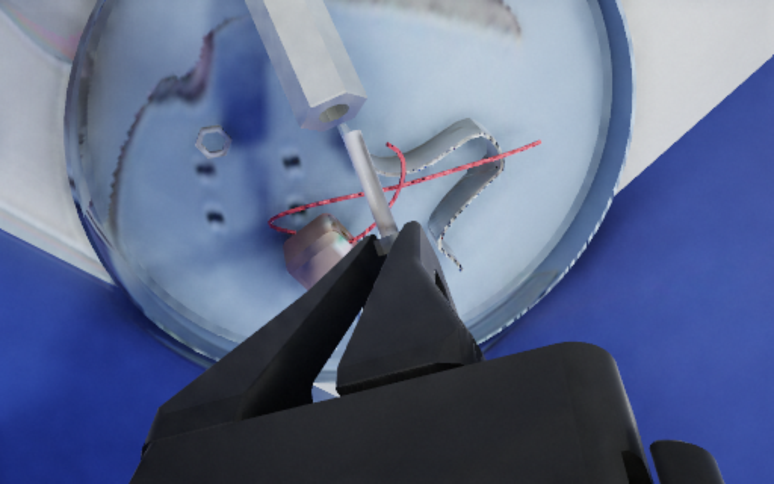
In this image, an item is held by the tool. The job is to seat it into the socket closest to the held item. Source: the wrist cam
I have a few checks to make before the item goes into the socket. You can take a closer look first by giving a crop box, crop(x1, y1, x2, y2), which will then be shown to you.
crop(270, 40, 450, 220)
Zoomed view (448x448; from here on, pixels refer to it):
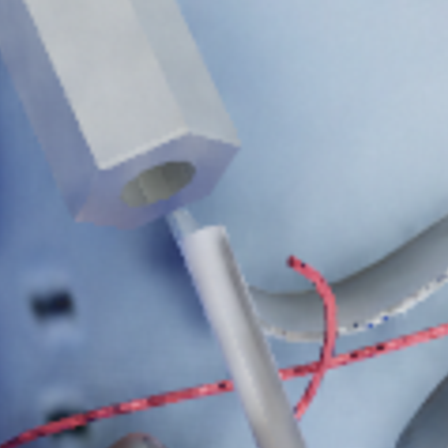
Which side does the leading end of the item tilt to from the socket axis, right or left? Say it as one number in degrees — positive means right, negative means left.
3
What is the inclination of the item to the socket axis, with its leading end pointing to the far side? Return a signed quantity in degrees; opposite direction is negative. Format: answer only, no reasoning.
-13
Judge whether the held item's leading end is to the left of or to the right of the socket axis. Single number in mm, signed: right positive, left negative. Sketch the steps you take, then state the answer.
Leading end at (200, 233), socket at (158, 183)
Gap along the axis ≈ 6.7 mm
Pushed straight in, it lands at (175, 177)
Its miss has a component of 18.4 px right
Scale that way ≈ 9.94 px/mm
Offset = 18.4 / 9.94 = 1.9 mm
Answer: 1.9
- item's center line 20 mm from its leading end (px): (272, 421)
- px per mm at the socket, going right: 9.9
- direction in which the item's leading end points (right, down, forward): [-0.36, -0.93, -0.02]
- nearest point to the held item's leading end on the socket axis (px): (183, 240)
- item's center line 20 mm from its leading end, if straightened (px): (280, 410)
